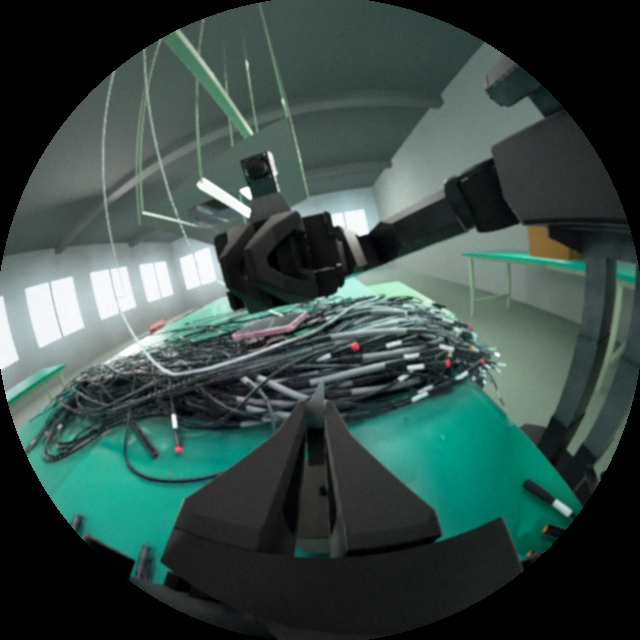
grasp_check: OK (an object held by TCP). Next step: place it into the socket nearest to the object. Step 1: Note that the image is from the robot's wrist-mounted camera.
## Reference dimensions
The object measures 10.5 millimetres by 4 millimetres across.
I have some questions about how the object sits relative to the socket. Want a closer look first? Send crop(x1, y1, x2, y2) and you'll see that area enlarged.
crop(260, 410, 370, 520)
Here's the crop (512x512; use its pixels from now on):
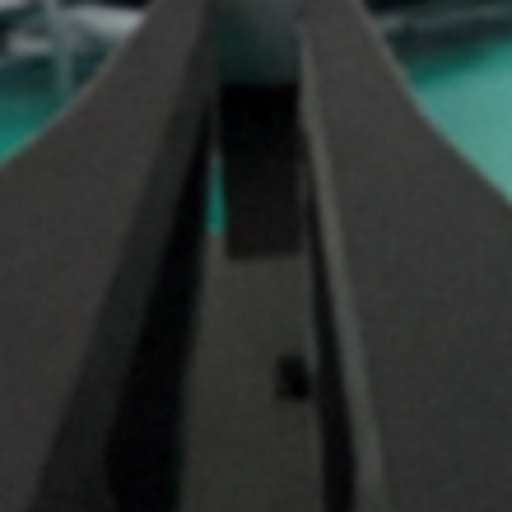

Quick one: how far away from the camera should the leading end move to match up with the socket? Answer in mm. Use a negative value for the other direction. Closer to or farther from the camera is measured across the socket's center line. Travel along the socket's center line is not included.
-7.4

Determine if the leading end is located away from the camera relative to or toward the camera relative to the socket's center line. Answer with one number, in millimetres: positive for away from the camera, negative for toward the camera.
7.4

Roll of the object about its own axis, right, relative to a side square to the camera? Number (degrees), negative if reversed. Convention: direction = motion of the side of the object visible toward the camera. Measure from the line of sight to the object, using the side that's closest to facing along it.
4.8

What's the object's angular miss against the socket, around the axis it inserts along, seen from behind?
7.2 degrees counterclockwise

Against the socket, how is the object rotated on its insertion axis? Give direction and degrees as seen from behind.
Anticlockwise 7.2°

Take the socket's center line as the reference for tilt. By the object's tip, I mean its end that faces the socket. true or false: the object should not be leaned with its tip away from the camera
true

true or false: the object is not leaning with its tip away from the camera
false

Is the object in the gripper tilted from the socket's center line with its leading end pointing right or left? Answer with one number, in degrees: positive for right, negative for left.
-10.0

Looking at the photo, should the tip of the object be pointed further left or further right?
It should be pointed further right.

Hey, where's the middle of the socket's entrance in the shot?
[327, 375]

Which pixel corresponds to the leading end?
[265, 251]

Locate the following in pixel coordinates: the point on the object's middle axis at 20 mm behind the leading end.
[262, 157]

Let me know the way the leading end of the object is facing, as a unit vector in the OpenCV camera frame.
[0.00, 0.95, 0.32]

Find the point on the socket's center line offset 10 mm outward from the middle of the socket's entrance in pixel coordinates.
[314, 340]

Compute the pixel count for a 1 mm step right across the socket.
7.4

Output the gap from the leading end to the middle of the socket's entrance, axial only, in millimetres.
22.9

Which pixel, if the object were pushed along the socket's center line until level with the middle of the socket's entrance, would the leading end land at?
[299, 340]
